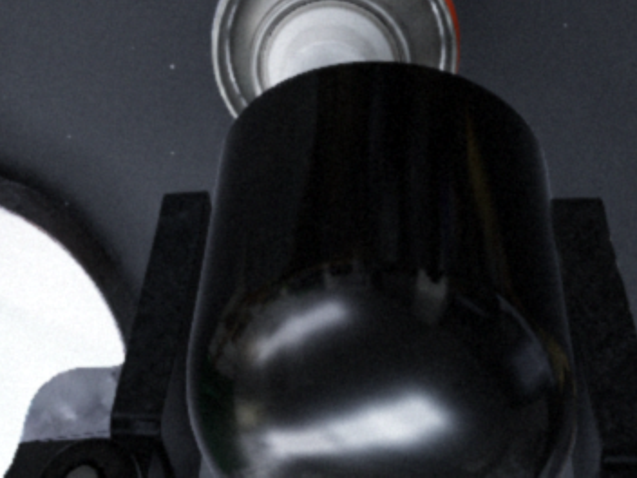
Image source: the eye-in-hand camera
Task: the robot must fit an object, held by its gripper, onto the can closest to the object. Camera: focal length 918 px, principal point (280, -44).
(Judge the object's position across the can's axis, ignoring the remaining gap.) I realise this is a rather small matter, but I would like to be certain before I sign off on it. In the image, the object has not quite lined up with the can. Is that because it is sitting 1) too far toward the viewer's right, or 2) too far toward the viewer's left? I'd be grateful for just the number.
1
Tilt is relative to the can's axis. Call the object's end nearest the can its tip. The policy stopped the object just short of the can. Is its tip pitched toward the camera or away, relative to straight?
Its tip is pitched toward the camera.
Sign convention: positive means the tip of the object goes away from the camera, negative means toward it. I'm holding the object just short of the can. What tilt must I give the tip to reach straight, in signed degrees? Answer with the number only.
26
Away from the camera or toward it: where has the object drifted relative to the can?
Away from it
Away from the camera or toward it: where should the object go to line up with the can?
Toward it
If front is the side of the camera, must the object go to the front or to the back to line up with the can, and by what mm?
To the front, 10.1 mm.
